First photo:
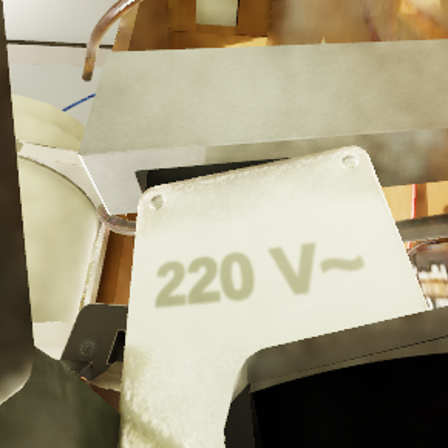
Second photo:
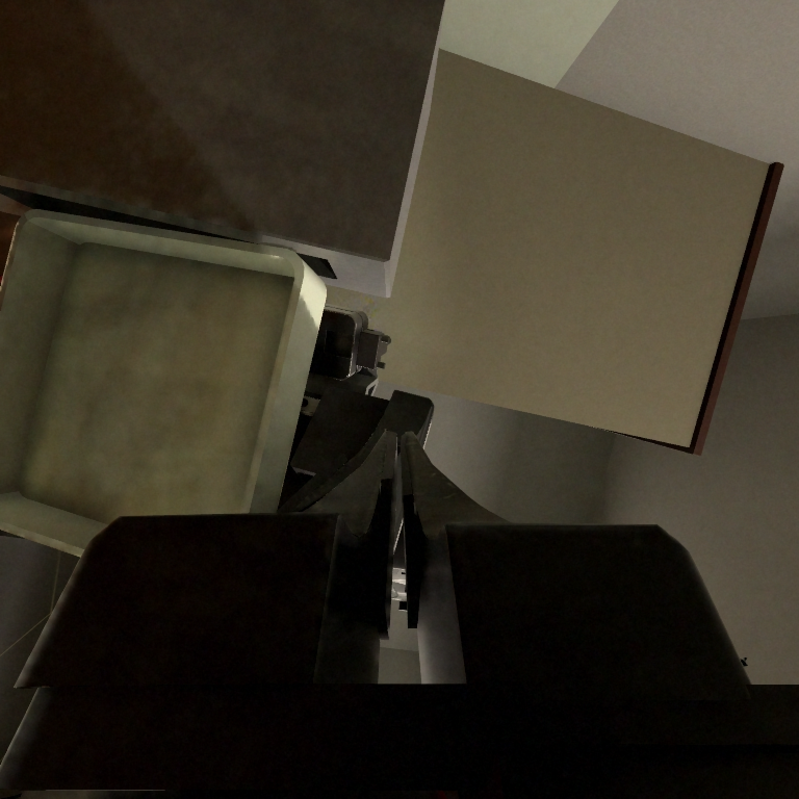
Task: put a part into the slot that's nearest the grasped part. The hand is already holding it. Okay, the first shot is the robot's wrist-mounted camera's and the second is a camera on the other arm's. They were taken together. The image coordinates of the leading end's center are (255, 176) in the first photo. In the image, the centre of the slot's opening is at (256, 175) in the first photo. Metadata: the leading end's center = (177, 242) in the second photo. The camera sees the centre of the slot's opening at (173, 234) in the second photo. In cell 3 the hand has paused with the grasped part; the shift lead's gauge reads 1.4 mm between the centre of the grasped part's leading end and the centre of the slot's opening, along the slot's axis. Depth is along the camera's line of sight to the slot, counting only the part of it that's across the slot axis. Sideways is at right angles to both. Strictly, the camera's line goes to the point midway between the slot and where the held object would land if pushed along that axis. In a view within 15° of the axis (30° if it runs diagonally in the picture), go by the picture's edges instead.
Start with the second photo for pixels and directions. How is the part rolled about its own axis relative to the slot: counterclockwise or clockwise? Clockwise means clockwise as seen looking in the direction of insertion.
Counterclockwise
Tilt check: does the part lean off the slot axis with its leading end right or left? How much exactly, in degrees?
2.5 degrees right
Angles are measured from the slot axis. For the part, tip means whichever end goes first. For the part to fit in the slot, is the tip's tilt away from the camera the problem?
Yes
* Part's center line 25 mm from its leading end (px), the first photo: (264, 241)
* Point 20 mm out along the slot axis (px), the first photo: (262, 223)
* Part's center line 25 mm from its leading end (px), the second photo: (155, 336)
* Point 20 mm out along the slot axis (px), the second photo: (158, 312)
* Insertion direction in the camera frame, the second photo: [0.21, -0.98, -0.05]
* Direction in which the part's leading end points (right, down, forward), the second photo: [0.22, -0.98, 0.02]
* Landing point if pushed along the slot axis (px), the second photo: (178, 237)
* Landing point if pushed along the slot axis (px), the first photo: (254, 173)
